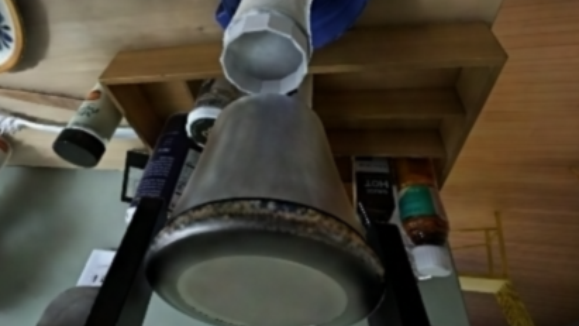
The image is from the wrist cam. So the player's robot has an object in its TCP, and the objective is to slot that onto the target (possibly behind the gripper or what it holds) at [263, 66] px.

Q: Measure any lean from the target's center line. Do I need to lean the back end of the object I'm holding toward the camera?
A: No.

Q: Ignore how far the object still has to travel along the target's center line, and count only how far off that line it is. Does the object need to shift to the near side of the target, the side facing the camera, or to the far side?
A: near

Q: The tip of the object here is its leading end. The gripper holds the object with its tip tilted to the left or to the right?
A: The tip is tilted to the left.

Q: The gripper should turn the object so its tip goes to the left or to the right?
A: So the tip goes to the right.

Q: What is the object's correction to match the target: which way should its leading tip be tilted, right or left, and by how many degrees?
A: Right, 4 degrees

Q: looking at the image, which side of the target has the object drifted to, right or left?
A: right

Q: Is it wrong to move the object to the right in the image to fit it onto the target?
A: Yes
